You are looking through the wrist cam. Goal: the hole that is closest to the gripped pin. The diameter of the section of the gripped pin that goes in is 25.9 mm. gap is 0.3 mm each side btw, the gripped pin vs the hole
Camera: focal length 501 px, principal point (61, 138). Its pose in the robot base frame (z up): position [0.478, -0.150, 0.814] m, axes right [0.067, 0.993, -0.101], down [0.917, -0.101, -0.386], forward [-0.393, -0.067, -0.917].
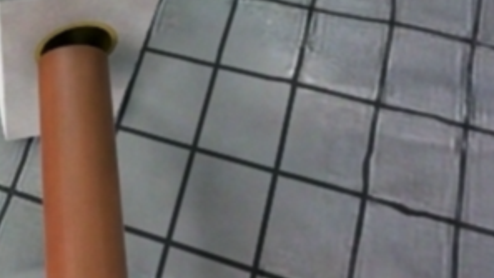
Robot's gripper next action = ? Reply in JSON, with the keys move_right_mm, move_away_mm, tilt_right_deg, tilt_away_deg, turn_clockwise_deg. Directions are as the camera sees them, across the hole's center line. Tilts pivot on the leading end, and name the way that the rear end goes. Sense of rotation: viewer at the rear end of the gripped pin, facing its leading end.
{"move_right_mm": 2.3, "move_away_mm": -1.6, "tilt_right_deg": 10, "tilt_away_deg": -4, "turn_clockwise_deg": 0}
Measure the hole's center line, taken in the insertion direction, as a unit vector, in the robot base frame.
[-0.99, -0.15, 0.00]
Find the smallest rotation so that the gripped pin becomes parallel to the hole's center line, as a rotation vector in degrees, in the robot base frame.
[1, -4, 10]
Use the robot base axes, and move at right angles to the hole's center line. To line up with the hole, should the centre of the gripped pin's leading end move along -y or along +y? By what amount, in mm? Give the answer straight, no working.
2 mm +y
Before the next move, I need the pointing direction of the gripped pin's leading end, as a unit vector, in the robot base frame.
[-1.00, 0.02, 0.07]
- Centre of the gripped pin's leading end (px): (72, 60)
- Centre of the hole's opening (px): (76, 49)
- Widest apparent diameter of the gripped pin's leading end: 71 px
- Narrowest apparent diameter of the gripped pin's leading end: 33 px
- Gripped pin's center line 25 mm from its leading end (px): (77, 125)
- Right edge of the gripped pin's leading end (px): (108, 56)
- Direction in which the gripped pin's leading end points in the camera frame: [-0.05, -0.95, 0.32]
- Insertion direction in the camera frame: [-0.22, -0.89, 0.40]
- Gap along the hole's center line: 3 mm
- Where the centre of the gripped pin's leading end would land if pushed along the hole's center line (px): (70, 53)
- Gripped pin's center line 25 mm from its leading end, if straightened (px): (89, 121)
